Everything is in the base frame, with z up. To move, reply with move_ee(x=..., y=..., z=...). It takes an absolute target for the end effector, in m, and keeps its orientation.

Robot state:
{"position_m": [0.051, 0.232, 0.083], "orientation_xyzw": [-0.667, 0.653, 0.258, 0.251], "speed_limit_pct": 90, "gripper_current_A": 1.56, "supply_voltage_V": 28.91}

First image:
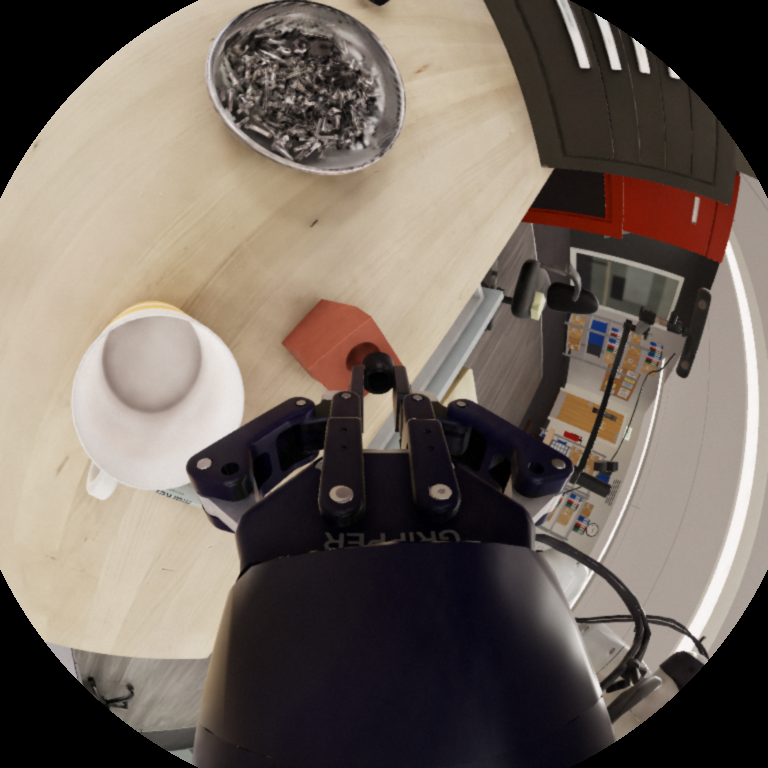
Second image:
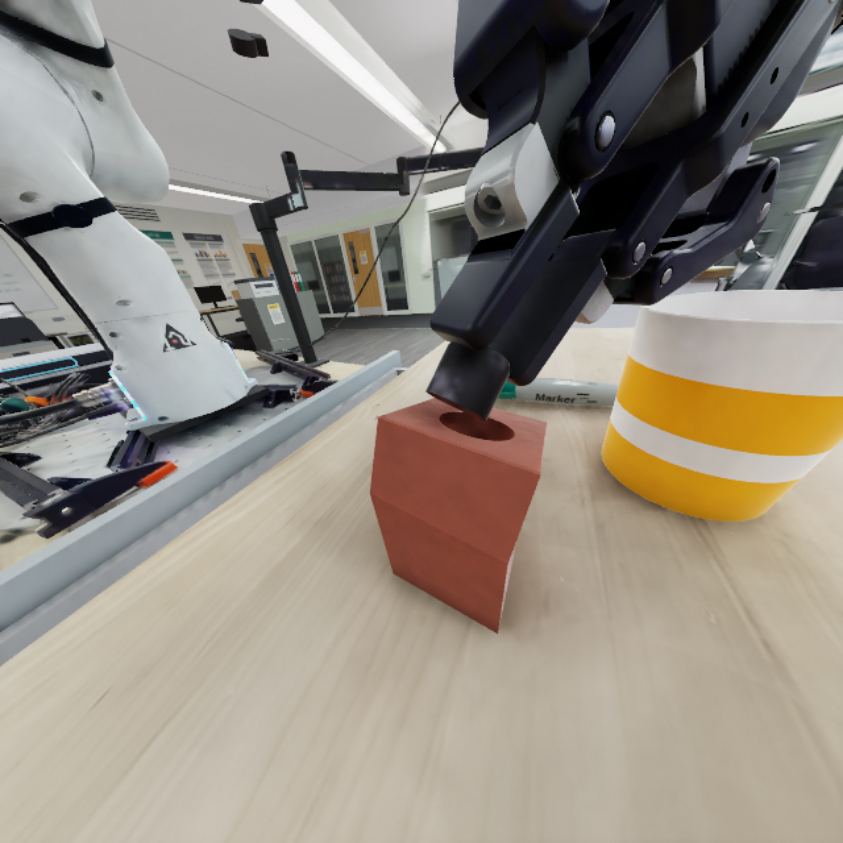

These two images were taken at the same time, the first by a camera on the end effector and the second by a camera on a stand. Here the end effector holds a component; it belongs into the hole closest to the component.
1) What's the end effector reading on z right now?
0.083 m

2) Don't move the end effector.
move_ee(x=0.051, y=0.232, z=0.083)

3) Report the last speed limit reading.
90%
